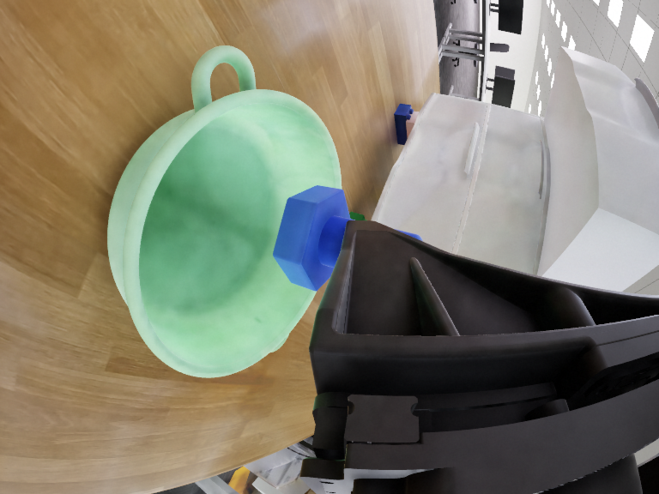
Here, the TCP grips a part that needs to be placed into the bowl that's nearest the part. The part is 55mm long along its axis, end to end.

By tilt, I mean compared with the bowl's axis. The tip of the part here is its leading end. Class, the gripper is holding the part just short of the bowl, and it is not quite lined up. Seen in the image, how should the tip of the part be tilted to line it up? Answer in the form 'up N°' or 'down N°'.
up 4°

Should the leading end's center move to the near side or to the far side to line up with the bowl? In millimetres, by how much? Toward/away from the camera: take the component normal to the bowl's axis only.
2 mm to the far side

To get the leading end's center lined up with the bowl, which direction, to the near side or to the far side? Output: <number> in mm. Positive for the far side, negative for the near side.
2

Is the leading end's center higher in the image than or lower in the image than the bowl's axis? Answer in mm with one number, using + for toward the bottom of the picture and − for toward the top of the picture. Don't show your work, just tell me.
-12

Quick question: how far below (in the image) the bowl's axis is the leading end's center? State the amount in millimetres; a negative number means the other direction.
-12

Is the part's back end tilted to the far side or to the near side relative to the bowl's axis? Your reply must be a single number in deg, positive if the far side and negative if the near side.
1

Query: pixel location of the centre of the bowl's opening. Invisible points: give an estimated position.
(269,247)

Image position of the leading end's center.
(303,233)

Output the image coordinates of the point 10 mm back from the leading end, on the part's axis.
(321,238)

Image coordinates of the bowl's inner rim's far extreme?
(325,263)

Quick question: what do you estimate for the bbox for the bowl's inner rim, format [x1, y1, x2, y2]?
[140, 101, 338, 370]

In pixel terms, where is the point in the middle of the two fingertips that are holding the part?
(362,244)

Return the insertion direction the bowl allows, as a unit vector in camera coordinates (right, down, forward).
[-0.86, -0.29, 0.42]

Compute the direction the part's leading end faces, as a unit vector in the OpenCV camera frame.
[-0.88, -0.24, 0.40]

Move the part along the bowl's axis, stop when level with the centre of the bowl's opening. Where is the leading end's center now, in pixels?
(274,224)

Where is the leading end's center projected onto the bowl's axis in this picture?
(297,258)

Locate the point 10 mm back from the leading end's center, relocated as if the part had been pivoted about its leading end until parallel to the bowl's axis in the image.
(321,239)

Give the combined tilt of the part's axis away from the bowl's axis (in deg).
4
